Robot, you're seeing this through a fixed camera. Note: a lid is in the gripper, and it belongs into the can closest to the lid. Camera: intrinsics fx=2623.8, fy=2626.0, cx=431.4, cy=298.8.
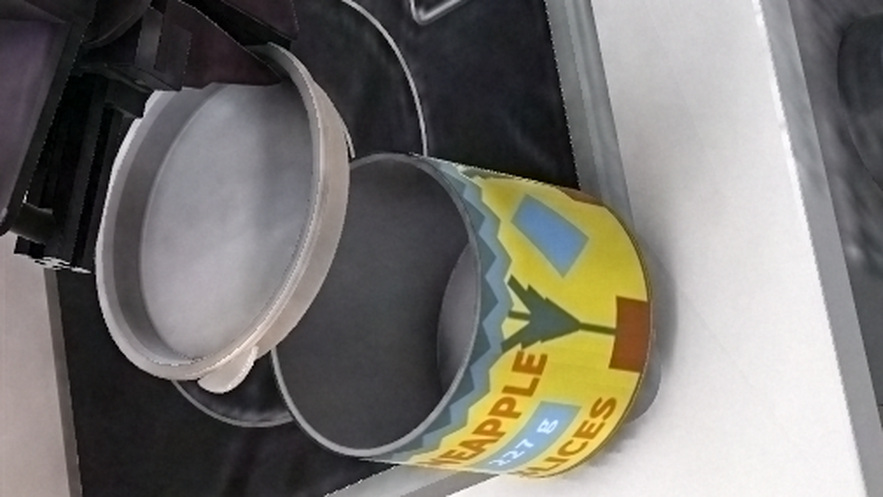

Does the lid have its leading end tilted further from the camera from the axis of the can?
no
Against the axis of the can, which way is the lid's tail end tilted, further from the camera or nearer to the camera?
further
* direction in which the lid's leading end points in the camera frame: [0.71, 0.23, 0.66]
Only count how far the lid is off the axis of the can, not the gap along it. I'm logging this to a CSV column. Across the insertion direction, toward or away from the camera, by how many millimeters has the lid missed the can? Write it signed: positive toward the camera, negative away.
14.2
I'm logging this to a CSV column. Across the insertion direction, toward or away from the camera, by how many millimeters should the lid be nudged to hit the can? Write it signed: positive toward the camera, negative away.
-14.2
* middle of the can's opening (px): [370, 303]
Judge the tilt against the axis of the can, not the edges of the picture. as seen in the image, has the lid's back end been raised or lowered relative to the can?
it's been raised.
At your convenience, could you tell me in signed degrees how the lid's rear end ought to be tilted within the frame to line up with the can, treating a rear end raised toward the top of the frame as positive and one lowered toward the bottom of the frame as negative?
-6°
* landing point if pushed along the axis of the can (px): [428, 253]
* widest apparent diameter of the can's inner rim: 290 px
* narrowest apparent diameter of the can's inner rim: 197 px
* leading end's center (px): [243, 219]
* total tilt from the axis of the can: 7°
